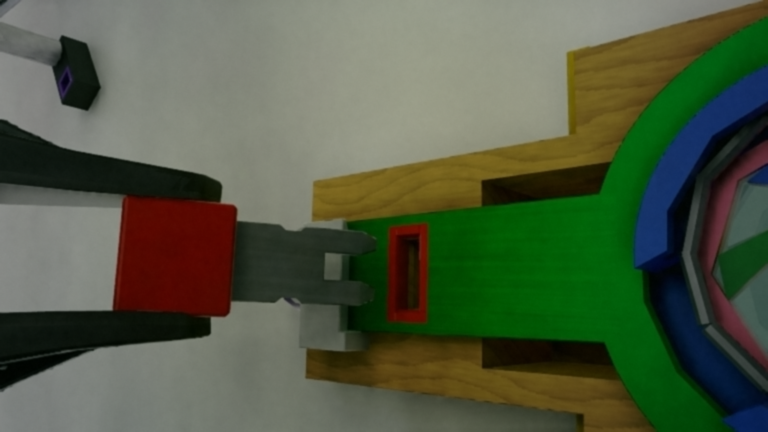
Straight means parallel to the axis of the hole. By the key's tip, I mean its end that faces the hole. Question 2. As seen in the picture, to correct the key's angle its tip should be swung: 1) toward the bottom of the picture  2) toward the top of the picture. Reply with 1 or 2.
1
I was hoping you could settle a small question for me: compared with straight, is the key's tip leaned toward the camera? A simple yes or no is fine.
Yes
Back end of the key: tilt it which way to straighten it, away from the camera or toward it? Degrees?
Toward the camera, 25°
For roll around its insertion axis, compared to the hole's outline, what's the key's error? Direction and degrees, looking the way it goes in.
Clockwise 3°
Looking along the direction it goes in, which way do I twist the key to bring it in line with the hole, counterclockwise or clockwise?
Twist it 3° counterclockwise.
